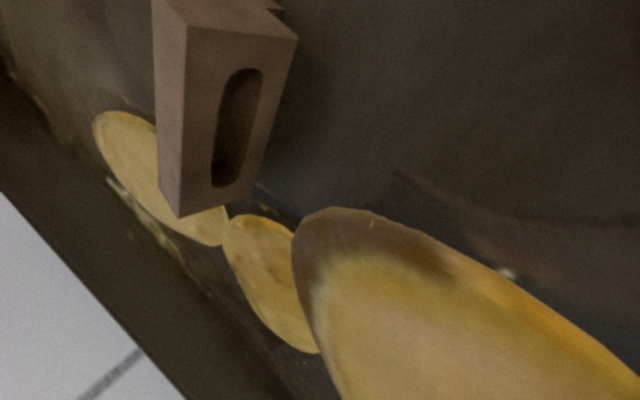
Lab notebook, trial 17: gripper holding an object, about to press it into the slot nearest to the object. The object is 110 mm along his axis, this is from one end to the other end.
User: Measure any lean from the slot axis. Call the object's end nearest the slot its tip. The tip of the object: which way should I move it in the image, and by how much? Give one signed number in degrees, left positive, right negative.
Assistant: 2°
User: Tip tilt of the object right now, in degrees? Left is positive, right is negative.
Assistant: -2°
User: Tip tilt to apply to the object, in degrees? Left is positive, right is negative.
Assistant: +2°
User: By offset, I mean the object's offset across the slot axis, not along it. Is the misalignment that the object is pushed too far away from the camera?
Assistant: Yes
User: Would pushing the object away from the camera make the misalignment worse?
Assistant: Yes
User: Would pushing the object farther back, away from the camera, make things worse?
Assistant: Yes
